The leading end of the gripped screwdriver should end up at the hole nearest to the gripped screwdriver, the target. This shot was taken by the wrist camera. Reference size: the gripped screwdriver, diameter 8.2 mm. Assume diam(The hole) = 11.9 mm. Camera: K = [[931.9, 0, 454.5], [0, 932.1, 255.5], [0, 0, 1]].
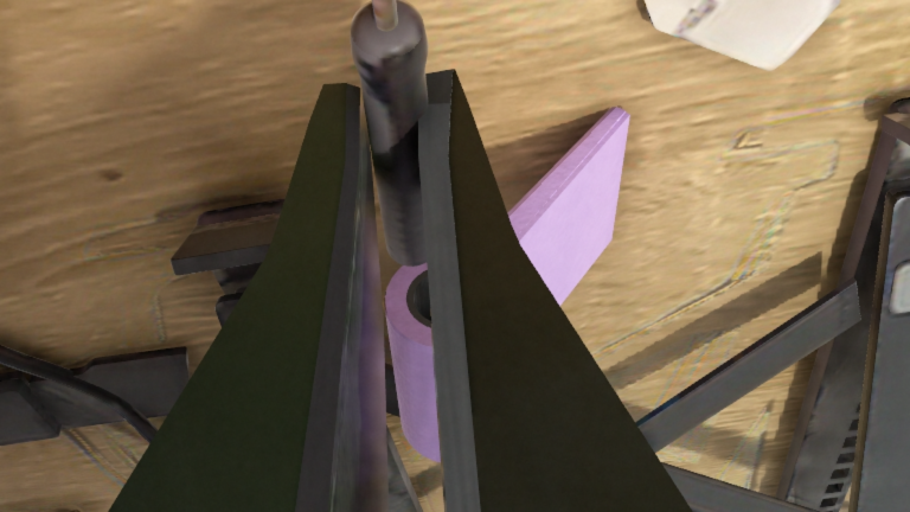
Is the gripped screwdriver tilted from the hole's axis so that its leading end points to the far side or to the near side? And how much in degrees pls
Far side, 18.9°
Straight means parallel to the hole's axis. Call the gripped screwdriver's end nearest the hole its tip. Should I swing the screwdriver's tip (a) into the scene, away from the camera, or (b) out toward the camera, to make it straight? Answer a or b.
b
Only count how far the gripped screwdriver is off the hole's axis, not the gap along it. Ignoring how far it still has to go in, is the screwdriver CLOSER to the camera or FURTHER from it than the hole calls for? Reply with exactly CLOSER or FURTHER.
CLOSER
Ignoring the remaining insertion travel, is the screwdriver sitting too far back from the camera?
No.
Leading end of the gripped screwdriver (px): (412, 244)
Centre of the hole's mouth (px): (447, 296)
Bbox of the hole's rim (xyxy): [413, 270, 481, 324]
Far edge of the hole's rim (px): (445, 270)
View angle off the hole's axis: 38.3°
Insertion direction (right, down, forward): [0.03, 0.65, 0.76]
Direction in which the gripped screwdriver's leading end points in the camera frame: [0.00, 0.37, 0.93]
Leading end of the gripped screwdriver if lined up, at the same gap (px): (443, 226)
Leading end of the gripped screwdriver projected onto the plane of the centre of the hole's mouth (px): (419, 314)
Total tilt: 18.9°
